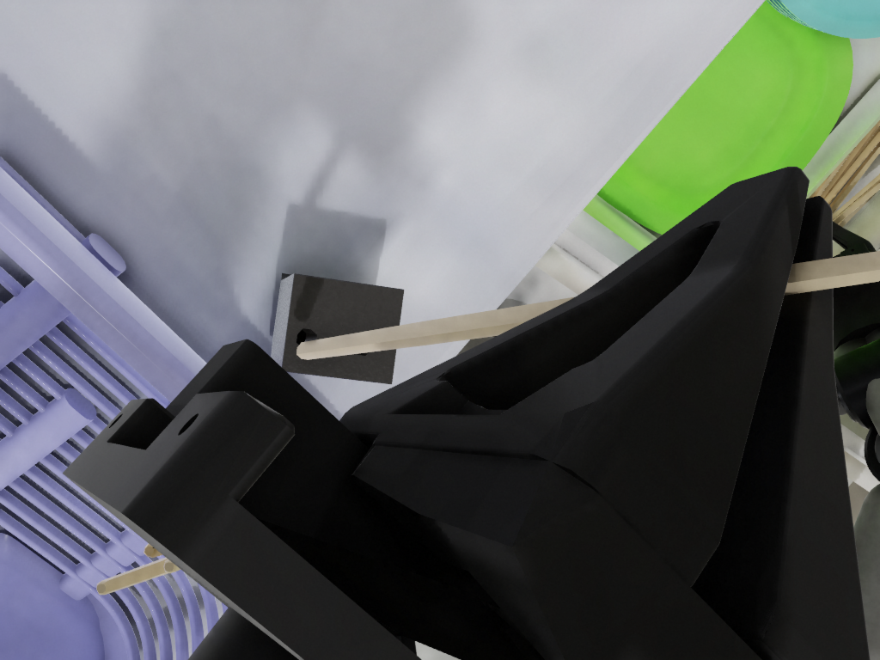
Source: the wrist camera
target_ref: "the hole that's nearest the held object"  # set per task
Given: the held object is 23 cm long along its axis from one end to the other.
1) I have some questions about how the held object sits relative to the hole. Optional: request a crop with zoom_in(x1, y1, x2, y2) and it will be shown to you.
zoom_in(260, 290, 360, 390)
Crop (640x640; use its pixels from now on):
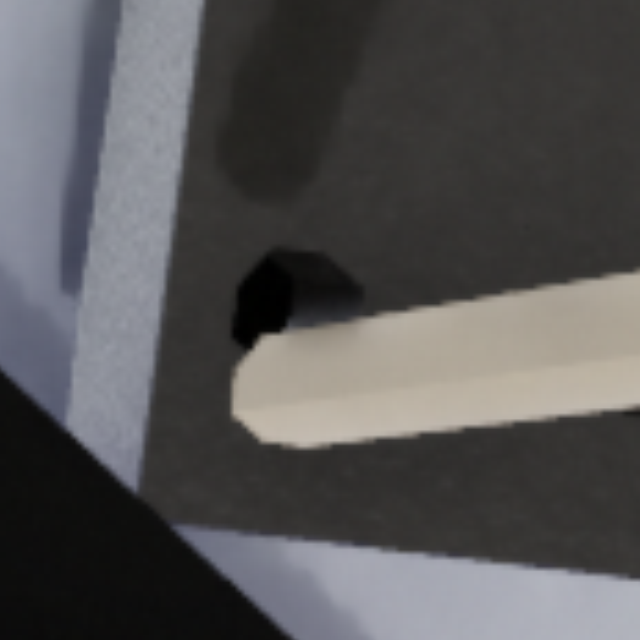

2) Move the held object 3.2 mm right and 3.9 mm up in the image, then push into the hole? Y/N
No. Tilt the held object's tail end 13° left and 5° down in the image, pivoting on its leading end. Then make that move, and push it straight in.

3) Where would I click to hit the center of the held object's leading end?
(278, 392)

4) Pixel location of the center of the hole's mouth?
(297, 312)

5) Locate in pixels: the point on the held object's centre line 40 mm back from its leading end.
(558, 351)

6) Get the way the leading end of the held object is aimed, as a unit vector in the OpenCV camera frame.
[-0.47, 0.07, 0.88]

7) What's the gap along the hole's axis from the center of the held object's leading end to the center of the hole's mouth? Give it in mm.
Can't tell exactly from nearly end-on: roughly 6 to 40 mm. A side view would settle it.

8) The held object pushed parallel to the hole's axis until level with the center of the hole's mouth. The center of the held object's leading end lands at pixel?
(241, 380)

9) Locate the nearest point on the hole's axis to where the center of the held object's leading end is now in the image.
(337, 319)
